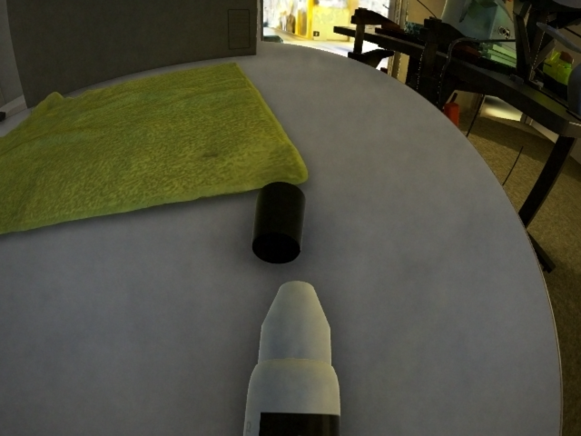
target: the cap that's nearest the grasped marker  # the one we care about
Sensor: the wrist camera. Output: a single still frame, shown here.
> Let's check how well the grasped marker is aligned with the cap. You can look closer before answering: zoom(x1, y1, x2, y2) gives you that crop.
zoom(170, 86, 520, 436)
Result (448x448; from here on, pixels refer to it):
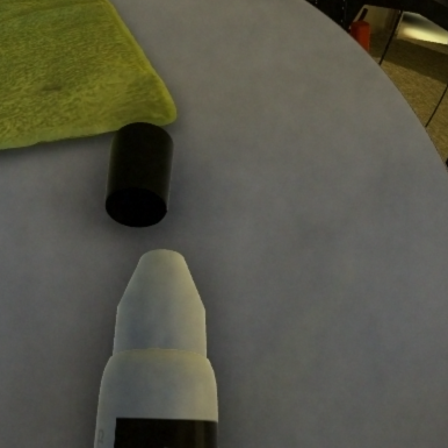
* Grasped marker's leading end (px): (162, 261)
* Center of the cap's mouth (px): (135, 207)
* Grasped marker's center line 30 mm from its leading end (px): (157, 433)
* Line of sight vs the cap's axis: 50°
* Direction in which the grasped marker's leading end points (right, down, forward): [0.04, -0.68, 0.73]
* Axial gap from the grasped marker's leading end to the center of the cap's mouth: 20.5 mm
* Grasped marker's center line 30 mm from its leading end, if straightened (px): (154, 433)

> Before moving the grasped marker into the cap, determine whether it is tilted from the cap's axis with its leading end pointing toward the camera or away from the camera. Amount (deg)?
0°

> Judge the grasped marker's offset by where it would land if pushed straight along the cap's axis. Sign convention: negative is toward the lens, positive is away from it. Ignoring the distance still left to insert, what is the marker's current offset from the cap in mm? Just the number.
-9.8

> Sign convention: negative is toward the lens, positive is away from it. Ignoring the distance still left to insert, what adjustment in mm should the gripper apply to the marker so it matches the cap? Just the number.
9.8

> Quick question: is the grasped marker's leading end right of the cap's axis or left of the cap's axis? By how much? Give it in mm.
Right, 6.3 mm

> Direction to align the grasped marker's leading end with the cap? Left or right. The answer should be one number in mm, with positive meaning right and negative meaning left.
-6.3

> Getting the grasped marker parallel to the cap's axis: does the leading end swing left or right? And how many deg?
Right, 1°

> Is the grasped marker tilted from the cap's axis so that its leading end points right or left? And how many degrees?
Left, 1°
